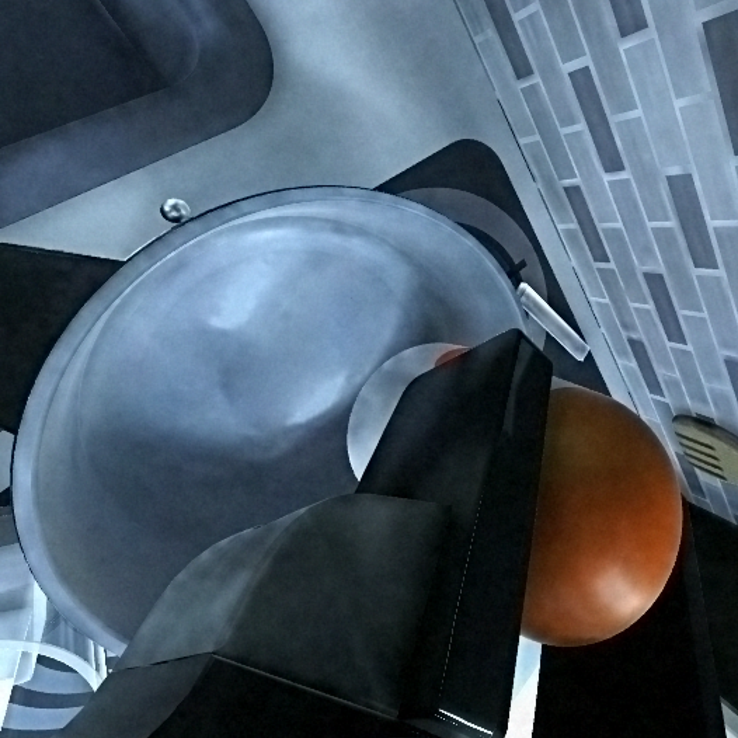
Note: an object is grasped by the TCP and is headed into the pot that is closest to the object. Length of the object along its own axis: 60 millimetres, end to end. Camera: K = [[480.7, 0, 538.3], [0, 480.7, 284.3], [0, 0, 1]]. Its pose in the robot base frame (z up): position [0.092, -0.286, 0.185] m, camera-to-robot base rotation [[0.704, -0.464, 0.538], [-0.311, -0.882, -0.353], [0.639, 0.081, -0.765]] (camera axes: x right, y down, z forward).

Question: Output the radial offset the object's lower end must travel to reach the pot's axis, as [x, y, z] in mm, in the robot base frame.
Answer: [-7.4, -8.9, 0.0]

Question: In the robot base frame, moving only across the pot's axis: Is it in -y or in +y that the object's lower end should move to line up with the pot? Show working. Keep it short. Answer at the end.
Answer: Move right ≈ -3.2 mm, along [0.91, -0.40, 0.00]
Move down in the image ≈ 11.1 mm, along [-0.40, -0.91, 0.00]
y: -3.2 × -0.4 + 11.1 × -0.91 = -8.8 mm
Answer: -y

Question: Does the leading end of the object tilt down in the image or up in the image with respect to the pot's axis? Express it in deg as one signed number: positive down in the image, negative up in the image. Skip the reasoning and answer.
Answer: 6

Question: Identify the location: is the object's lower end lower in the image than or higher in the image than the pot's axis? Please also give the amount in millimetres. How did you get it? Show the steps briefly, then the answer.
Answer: Leading end at (431, 424), pot at (356, 425)
Gap along the axis ≈ 36.5 mm
Pushed straight in, it lands at (367, 382)
Its miss has a component of 40.7 px up in the image
Scale that way ≈ 3.66 px/mm
Offset = 40.7 / 3.66 = 11.1 mm
Answer: Higher, 11.1 mm

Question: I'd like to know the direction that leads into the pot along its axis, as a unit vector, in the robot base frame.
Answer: [0.00, 0.00, -1.00]

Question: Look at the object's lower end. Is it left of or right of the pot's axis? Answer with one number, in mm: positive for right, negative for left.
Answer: 3.2

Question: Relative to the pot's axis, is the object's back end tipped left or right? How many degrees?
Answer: Left, 6°
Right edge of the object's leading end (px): (502, 406)
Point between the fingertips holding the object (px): (555, 438)
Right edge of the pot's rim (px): (531, 382)
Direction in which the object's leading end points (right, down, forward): [-0.55, 0.02, 0.83]
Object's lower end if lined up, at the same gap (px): (418, 479)
